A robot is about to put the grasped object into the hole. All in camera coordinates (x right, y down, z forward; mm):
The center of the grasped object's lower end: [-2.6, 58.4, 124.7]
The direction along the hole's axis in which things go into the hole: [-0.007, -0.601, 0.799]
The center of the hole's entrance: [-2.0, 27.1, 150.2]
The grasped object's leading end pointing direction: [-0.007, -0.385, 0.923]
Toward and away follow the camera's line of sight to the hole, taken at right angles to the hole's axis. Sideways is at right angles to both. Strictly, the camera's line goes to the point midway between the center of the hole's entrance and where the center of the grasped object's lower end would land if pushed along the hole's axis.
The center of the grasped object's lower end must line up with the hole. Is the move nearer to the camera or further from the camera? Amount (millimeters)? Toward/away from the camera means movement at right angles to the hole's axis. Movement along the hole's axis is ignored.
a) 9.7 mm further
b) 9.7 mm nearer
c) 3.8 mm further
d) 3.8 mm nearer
b
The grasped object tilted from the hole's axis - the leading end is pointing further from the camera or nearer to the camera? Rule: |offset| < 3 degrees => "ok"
Further
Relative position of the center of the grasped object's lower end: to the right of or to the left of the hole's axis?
Left
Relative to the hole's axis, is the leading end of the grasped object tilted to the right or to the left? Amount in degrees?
0 degrees
